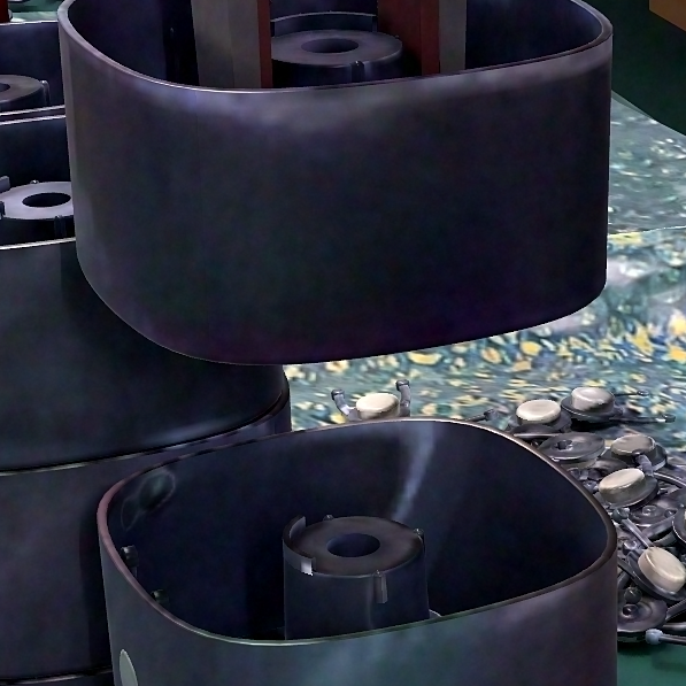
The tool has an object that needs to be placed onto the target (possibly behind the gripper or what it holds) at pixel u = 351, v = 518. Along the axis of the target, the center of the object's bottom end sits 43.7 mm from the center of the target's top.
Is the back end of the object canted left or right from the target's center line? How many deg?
1 degree right
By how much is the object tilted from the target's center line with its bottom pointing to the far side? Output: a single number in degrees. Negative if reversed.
0
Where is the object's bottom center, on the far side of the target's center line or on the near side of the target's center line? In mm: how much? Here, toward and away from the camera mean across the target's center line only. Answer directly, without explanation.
4.5 mm to the far side
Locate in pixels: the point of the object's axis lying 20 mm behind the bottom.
(332,152)
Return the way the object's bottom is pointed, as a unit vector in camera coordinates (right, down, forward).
[0.02, 0.92, 0.38]
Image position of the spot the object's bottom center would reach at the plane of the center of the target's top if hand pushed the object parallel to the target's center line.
(349,507)
